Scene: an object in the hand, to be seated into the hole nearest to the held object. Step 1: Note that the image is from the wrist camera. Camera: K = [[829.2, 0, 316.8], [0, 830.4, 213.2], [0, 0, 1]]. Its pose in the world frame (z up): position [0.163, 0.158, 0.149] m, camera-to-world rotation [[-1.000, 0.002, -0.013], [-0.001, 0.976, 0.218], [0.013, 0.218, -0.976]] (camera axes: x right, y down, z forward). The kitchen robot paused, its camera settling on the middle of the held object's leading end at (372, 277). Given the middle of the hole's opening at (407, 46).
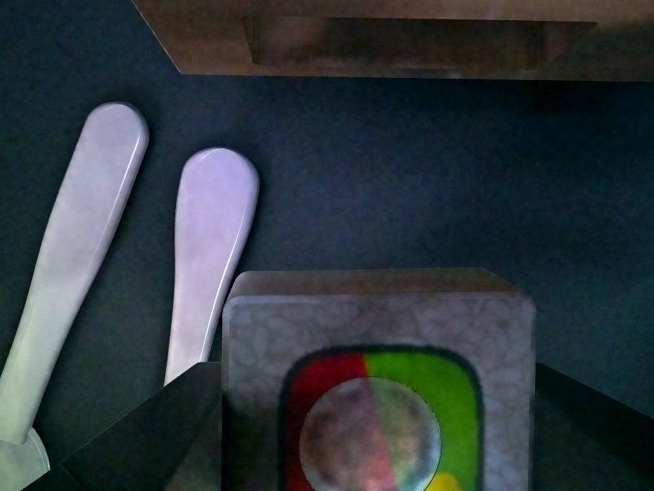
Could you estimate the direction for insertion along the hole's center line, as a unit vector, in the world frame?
[-0.01, -0.96, -0.27]
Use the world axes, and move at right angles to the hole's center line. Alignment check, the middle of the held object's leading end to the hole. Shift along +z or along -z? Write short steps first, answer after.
Move right ≈ 4.2 mm, along [-1.00, -0.01, 0.10]
Move to the far side ≈ -7.6 mm, along [-0.10, 0.27, -0.96]
z: 4.2 × 0.1 + -7.6 × -0.96 = 7.7 mm
So: +z
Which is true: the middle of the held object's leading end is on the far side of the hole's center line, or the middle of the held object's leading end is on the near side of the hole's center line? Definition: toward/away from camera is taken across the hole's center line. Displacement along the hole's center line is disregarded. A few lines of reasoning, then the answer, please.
Leading end at (372, 277), hole at (407, 46)
Gap along the axis ≈ 28.3 mm
Pushed straight in, it lands at (374, 61)
Its miss has a component of 14.7 px to the far side
Scale that way ≈ 1.94 px/mm
Offset = 14.7 / 1.94 = 7.6 mm
So: Far side
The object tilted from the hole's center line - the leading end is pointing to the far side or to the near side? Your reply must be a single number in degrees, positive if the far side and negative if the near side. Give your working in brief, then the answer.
If it were straight, the object would be seen about 91° from end-on
It's seen about 99° from end-on
Its tail end leans 99 - 91 = 8° to the far side, so its leading end points to the near side
So: -8
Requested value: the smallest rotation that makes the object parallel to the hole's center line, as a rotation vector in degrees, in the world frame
[7, 0, -1]
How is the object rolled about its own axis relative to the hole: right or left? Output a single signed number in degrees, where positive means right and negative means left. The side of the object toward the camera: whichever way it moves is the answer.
+1
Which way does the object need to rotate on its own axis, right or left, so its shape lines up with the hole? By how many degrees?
Left, 1 degree
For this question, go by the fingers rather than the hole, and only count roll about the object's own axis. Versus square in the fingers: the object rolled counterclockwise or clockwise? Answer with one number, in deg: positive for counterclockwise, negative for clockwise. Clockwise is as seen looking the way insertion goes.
0
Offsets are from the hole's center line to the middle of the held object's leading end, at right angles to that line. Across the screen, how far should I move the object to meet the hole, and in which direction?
4.2 mm to the right
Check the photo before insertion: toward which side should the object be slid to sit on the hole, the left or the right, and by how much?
The right, 4.2 mm
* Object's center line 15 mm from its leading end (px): (372, 392)
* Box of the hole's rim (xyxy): [240, 15, 601, 70]
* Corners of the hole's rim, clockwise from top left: (240, 15), (601, 21), (539, 70), (253, 65)
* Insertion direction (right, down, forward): [0.01, -1.00, 0.05]
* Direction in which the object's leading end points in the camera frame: [0.00, -1.00, -0.07]
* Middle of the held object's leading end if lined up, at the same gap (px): (406, 279)
